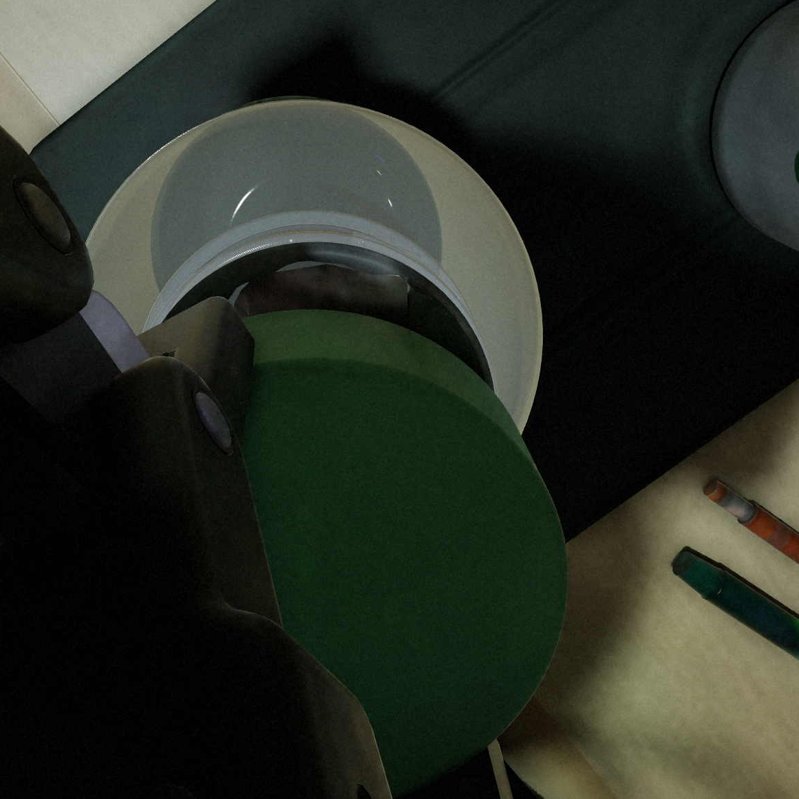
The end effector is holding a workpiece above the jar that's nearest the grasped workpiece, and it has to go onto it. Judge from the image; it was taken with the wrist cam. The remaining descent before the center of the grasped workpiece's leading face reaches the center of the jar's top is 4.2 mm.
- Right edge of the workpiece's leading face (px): [536, 508]

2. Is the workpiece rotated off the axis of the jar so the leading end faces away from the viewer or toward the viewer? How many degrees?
Toward, 4 degrees

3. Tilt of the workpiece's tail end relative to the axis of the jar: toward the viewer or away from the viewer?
Away
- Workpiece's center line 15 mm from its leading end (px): [312, 593]

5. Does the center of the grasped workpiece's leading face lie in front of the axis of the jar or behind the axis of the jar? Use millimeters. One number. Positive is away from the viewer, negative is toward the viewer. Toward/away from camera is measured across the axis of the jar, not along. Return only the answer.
12.7

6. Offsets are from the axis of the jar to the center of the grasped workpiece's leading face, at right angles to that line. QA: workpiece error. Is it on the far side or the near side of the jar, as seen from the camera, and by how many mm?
Far side, 12.7 mm
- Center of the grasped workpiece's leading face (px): [308, 531]

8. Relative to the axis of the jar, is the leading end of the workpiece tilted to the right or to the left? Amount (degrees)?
0 degrees
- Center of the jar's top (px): [319, 427]
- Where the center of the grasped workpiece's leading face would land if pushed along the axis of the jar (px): [307, 518]
